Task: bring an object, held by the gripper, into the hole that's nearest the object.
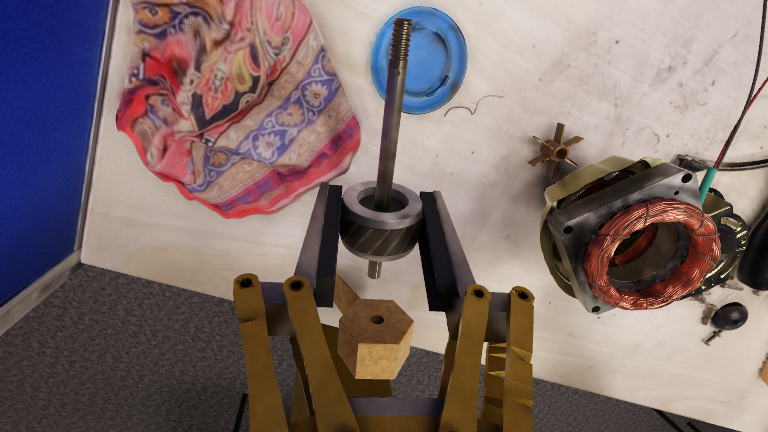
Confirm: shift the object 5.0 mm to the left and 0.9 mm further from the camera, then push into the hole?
No. That move goes the wrong way. Swing the object's back end 7.4° further from the camera, pivoting on its leading end. Move the object 5.0 mm to the right and 0.9 mm further from the camera. Then slide it straight in.
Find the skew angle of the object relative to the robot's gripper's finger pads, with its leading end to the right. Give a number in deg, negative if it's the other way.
0.7
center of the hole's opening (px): (377, 319)
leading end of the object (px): (373, 275)
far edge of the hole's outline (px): (377, 315)
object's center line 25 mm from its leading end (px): (377, 242)
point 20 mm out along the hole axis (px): (380, 294)
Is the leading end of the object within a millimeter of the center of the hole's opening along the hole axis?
no
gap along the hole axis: 34.7 mm
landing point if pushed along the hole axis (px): (369, 319)
